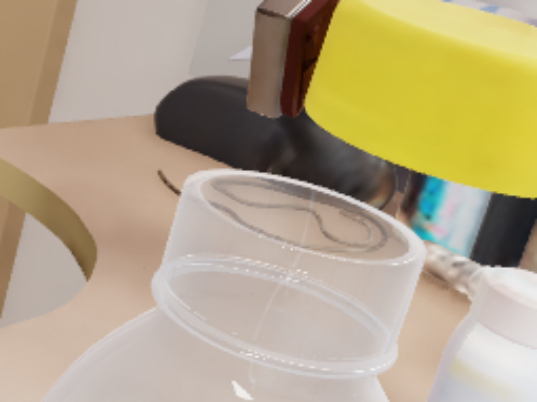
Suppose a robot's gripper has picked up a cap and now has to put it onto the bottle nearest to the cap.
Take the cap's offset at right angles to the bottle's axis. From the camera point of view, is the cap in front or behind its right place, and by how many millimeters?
In front, 4 mm

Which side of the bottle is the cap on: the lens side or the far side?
the lens side

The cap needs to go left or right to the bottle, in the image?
Left
